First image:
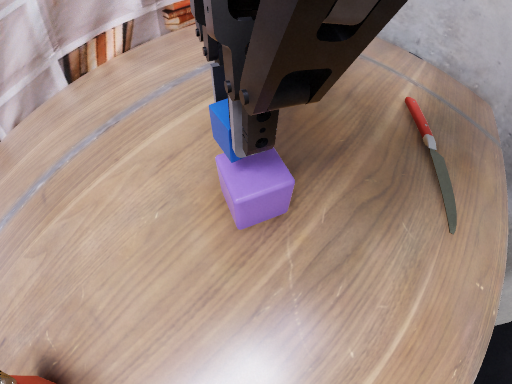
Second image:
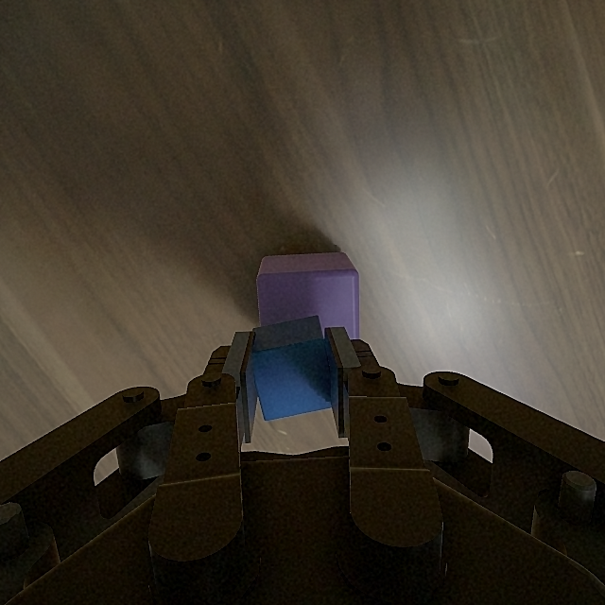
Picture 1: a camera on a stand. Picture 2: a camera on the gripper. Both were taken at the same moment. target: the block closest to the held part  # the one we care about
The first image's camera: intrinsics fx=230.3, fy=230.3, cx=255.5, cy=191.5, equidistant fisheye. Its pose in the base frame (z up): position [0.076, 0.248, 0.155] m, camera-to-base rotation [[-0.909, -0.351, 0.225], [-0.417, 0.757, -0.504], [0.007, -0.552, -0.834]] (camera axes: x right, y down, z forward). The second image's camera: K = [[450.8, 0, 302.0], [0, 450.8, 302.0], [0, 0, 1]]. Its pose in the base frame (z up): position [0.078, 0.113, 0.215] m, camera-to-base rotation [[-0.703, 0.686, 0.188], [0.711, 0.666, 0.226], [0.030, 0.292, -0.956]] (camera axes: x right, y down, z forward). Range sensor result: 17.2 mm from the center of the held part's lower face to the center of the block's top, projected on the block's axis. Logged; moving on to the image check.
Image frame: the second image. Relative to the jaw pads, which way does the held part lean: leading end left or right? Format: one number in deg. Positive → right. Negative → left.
0

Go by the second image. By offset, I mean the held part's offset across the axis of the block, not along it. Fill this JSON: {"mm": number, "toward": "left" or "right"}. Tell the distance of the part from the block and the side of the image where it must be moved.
{"mm": 7.9, "toward": "right"}

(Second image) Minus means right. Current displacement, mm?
7.9 mm

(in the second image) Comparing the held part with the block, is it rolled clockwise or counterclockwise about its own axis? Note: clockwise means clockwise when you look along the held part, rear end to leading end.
Counterclockwise

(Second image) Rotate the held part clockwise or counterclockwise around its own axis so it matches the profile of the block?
Clockwise

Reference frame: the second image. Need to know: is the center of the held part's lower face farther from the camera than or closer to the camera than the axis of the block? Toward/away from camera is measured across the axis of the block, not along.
Farther

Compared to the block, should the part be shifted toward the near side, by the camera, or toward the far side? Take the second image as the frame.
Toward the near side, 5.2 mm.
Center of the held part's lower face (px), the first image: [240, 142]
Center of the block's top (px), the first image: [253, 166]
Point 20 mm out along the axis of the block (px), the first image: [253, 144]
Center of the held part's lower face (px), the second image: [292, 351]
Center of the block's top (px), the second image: [309, 321]
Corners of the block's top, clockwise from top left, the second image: [256, 276], [358, 271], [359, 364], [264, 369]
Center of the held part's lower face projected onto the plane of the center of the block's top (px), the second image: [291, 335]
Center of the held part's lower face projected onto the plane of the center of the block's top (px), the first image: [241, 160]

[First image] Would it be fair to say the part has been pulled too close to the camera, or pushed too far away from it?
pushed

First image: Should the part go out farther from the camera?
No
